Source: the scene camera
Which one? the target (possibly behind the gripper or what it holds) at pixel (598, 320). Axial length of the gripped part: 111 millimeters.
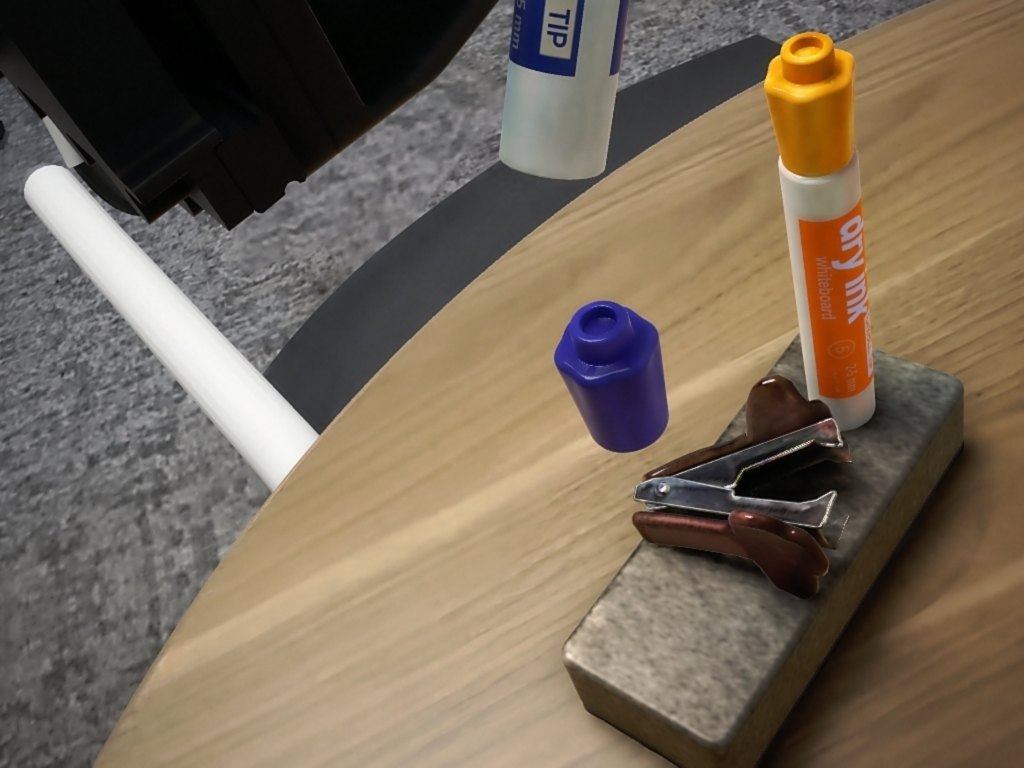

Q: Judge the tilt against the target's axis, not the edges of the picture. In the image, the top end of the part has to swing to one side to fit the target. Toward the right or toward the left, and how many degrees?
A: Toward the left, 23°
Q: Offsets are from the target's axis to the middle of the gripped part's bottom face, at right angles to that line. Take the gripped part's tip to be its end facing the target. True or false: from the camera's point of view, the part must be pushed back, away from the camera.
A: False
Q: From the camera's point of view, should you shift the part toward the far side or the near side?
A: The near side
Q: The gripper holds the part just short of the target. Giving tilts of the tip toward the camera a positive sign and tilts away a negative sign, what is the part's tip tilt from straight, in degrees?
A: +19°
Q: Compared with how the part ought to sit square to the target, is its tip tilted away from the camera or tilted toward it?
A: Toward it
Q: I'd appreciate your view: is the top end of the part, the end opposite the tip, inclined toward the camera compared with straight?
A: No
